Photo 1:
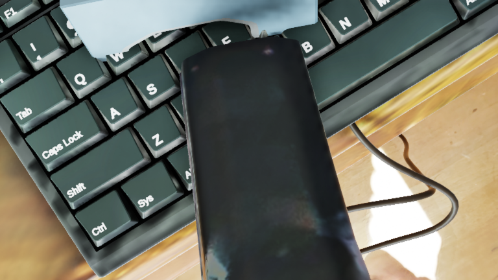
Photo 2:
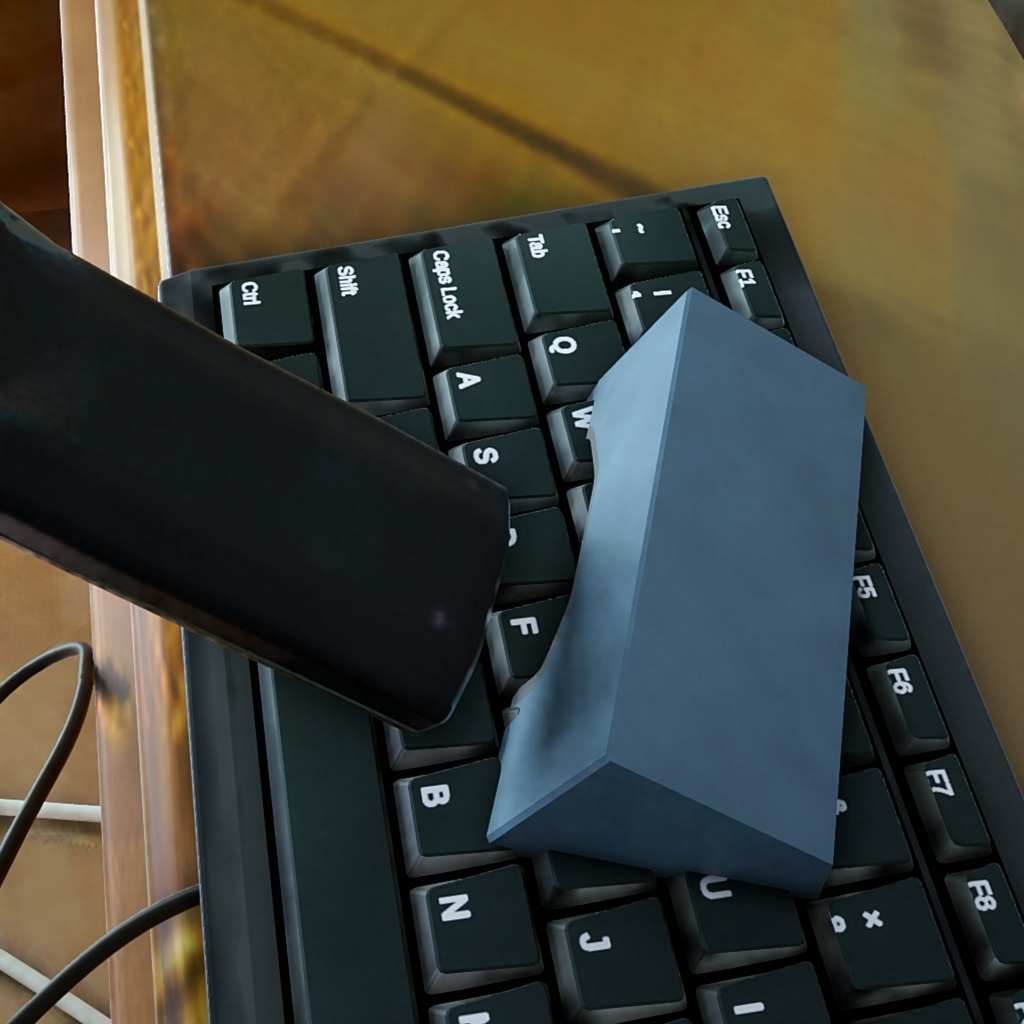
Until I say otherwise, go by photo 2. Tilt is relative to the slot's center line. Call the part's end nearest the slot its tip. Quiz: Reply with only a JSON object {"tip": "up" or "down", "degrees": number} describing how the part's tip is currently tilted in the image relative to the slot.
{"tip": "down", "degrees": 2}

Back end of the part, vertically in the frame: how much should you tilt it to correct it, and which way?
2°, down

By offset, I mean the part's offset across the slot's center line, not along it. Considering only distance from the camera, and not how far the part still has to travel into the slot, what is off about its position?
It is too close to the camera

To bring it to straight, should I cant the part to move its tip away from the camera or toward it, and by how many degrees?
Tip toward the camera, 3°

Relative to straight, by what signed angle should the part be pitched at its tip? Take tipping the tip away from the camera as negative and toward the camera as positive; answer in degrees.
+3°

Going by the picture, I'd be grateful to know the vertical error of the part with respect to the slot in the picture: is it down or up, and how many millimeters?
Down, 14.0 mm

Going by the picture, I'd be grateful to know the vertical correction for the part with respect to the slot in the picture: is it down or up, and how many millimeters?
Up, 14.0 mm
